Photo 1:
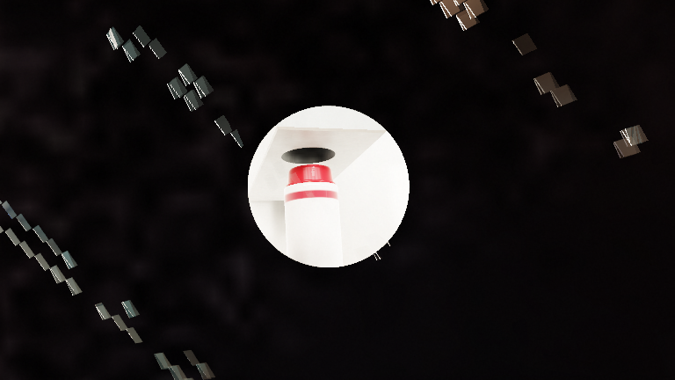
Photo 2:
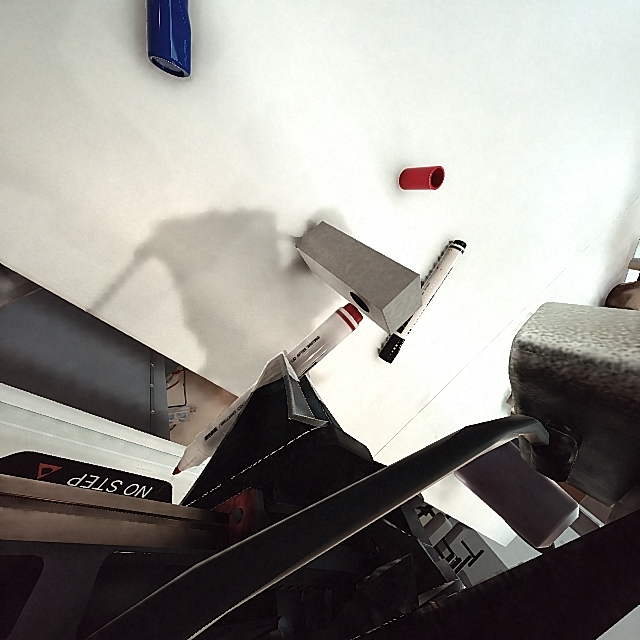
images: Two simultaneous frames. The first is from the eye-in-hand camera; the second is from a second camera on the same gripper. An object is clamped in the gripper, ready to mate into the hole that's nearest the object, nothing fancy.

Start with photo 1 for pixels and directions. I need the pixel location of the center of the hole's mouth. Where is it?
(308, 156)

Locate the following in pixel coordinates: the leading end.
(310, 169)

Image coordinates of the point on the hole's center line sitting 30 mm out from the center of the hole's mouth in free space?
(315, 256)

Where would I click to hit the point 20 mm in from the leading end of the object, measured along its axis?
(314, 238)

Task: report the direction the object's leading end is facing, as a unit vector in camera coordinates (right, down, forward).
[-0.07, -0.98, 0.20]

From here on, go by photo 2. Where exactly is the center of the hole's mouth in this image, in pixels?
(359, 302)

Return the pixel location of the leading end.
(356, 310)

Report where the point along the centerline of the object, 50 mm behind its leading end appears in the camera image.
(290, 369)

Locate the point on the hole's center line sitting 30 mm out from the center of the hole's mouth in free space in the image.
(321, 337)

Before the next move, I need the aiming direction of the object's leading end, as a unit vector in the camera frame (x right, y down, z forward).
[0.75, -0.66, 0.04]

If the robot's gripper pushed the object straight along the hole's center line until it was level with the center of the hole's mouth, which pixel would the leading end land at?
(363, 304)

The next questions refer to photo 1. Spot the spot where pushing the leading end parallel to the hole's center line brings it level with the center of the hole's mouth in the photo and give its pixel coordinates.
(308, 152)

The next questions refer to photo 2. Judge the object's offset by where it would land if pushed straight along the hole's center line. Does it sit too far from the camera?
No.

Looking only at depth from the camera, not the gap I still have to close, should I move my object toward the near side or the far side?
Toward the far side.

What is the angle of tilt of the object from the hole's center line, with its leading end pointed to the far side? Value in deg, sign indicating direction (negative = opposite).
-0.6

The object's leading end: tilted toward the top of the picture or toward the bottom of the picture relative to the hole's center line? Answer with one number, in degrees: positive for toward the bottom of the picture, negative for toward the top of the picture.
1.2
